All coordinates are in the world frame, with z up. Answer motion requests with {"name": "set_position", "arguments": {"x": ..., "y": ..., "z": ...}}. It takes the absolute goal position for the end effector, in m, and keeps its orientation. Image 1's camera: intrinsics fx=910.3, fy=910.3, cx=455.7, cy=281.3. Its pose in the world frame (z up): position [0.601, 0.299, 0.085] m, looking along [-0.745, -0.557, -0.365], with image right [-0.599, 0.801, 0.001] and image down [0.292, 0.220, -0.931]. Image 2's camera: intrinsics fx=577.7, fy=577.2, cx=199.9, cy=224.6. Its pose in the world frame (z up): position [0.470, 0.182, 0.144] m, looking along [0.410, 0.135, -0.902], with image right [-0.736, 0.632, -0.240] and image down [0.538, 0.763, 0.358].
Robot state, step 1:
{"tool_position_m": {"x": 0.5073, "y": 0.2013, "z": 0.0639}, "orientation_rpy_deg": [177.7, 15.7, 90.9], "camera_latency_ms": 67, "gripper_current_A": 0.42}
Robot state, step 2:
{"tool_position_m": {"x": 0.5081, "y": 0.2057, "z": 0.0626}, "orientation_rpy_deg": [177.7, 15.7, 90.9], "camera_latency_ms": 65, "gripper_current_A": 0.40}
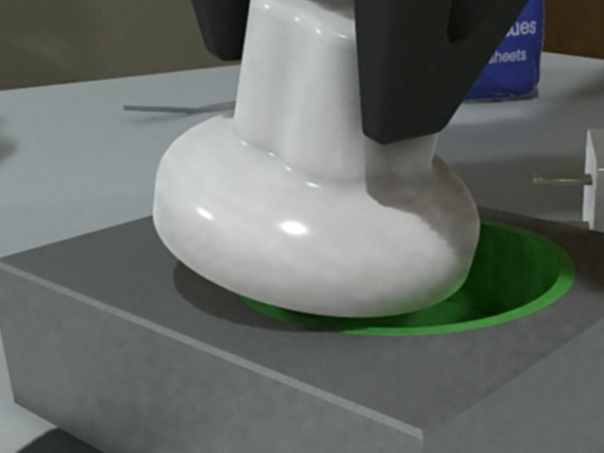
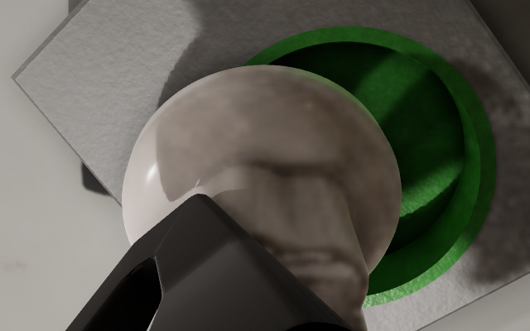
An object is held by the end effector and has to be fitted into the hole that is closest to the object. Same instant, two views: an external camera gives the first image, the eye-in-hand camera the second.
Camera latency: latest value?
65 ms
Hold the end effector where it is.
{"name": "set_position", "arguments": {"x": 0.5081, "y": 0.2057, "z": 0.0626}}
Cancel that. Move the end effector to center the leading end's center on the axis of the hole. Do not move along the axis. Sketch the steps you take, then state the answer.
Now at {"x": 0.5081, "y": 0.2057, "z": 0.0626}
Move by {"x": -0.0118, "y": 0.0079, "z": 0.0000}
x: 0.5081 - 0.0118 = 0.4963
y: 0.2057 + 0.0079 = 0.2136
z: 0.0626 + 0.0000 = 0.0626
=> {"name": "set_position", "arguments": {"x": 0.4963, "y": 0.2136, "z": 0.0626}}
